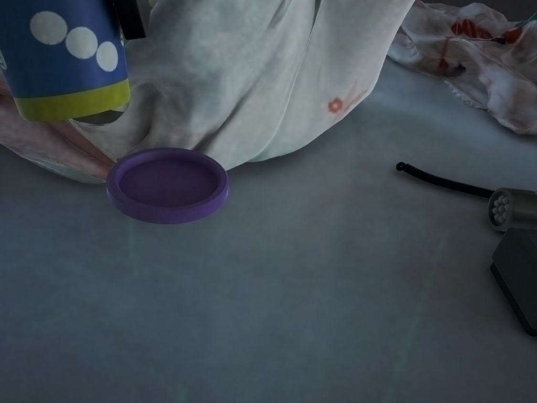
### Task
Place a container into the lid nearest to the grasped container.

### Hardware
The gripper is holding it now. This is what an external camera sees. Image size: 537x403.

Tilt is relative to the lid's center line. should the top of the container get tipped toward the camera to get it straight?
yes
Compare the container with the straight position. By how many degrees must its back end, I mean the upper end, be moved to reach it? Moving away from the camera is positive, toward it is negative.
-14°
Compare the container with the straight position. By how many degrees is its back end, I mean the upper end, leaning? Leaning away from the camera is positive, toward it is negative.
+14°
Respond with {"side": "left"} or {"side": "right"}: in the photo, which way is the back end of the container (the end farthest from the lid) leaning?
{"side": "left"}
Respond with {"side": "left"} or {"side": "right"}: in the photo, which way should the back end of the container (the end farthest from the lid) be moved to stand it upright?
{"side": "right"}
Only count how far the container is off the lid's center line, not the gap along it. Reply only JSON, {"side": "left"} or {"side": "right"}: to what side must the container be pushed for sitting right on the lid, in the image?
{"side": "right"}
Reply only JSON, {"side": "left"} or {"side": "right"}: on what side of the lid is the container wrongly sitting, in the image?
{"side": "left"}
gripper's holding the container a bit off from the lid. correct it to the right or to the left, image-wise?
to the right
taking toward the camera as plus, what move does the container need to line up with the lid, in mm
-1.8 mm
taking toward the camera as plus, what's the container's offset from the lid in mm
+1.8 mm
